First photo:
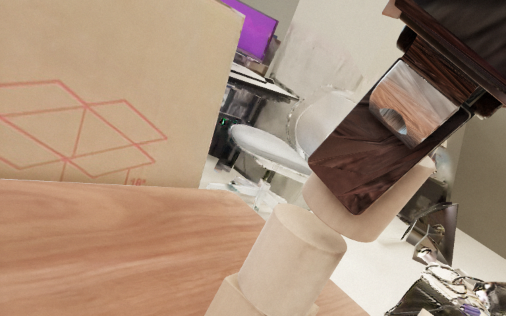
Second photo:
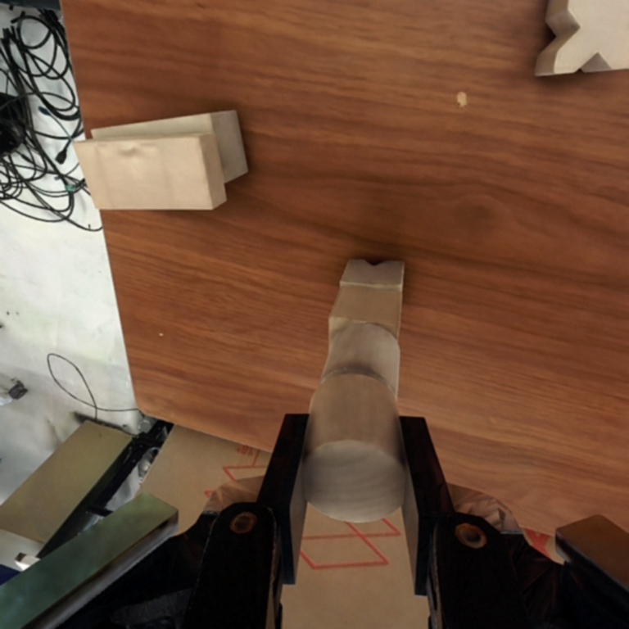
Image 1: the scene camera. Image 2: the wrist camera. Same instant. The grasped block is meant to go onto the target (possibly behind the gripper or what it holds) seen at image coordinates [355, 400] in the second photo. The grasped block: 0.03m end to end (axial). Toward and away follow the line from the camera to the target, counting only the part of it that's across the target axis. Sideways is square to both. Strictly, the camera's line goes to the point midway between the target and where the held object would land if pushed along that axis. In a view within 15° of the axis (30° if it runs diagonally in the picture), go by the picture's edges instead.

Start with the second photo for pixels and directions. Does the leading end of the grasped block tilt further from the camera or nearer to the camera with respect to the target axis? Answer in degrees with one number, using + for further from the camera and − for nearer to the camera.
8
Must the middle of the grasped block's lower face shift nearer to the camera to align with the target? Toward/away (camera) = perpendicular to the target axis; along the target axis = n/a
no
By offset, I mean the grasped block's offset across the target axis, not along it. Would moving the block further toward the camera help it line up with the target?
No
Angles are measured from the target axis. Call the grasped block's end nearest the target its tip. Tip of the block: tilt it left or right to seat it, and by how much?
Right by 7°
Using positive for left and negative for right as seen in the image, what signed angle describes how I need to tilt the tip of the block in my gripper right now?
-7°
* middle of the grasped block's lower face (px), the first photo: (339, 211)
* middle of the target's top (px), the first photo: (311, 225)
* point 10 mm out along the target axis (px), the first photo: (325, 201)
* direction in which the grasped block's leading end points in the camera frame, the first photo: [-0.46, 0.79, 0.41]
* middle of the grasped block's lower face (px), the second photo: (353, 409)
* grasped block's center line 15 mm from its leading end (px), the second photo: (353, 443)
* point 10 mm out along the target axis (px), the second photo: (351, 421)
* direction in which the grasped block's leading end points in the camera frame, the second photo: [0.10, -0.41, 0.91]
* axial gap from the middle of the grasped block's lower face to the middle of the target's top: 10.1 mm
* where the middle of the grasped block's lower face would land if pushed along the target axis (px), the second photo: (357, 389)
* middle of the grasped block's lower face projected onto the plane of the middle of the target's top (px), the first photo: (324, 235)
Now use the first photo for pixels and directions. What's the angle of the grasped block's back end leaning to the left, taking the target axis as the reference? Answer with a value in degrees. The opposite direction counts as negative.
-5
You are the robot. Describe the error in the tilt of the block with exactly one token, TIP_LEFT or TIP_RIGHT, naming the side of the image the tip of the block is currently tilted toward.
TIP_LEFT
